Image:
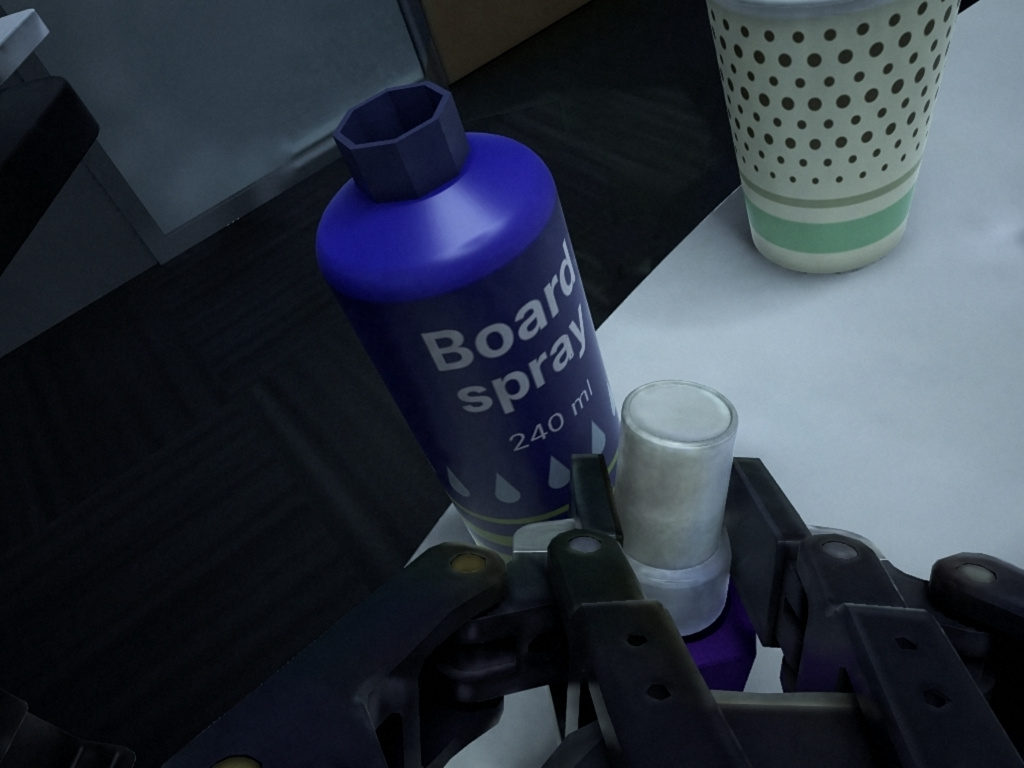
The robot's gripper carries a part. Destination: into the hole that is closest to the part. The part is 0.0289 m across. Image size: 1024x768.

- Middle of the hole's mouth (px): [661, 586]
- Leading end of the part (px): [658, 584]
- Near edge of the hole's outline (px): [648, 641]
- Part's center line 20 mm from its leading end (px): [666, 517]
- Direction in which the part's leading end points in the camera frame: [0.01, 0.83, 0.56]
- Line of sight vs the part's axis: 43 degrees
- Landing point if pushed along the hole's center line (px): [656, 591]
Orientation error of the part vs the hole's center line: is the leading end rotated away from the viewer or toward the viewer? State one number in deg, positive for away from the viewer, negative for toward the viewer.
0
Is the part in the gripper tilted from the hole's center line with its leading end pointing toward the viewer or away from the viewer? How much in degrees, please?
0 degrees
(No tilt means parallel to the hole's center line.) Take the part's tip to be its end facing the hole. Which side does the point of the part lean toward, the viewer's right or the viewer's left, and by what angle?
The viewer's right, 4°
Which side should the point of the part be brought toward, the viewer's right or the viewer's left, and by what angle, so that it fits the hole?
The viewer's left, 4°
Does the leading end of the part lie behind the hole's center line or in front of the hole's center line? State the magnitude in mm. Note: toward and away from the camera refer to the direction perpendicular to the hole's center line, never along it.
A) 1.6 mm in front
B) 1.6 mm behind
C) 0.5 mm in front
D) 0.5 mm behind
A
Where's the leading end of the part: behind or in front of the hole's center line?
In front
